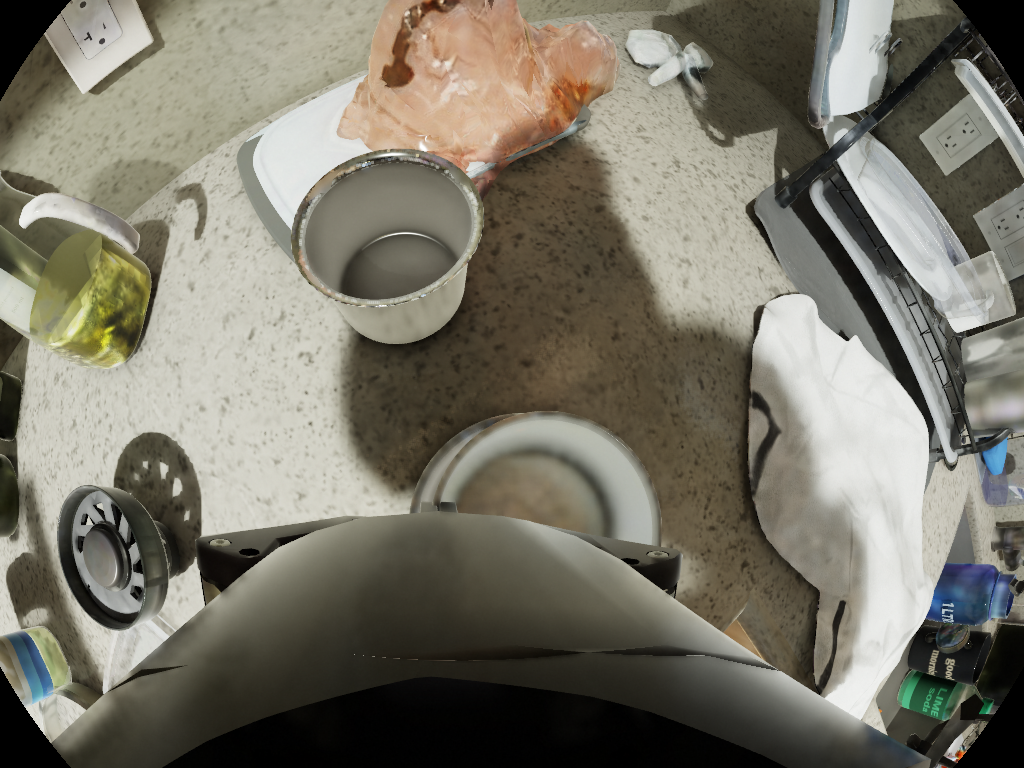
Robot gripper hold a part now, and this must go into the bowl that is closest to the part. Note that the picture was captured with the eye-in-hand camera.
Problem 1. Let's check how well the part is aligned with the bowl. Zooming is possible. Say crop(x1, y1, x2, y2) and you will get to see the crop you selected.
crop(280, 240, 710, 670)
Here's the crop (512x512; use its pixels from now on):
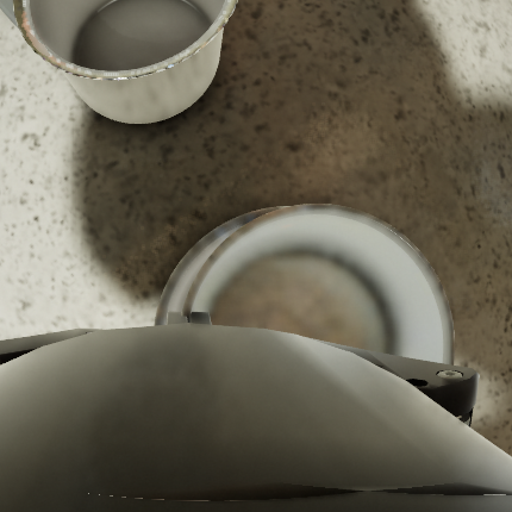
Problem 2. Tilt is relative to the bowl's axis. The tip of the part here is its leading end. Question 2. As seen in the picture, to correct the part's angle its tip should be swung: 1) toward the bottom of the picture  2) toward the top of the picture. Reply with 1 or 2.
2
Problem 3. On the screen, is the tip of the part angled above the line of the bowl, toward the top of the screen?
No
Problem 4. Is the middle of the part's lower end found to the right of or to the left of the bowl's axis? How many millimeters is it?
0.4 mm left
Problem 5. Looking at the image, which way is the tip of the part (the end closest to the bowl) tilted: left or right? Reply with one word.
left
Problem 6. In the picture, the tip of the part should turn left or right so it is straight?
right
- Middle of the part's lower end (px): (298,346)
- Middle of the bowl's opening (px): (294,343)
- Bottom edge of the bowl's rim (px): (294,465)
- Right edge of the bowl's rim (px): (417,336)
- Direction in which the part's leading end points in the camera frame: [-0.24, 0.34, 0.91]
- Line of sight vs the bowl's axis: 13 degrees
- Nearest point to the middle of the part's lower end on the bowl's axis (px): (299,346)
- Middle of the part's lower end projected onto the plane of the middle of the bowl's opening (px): (293,343)
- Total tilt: 9 degrees
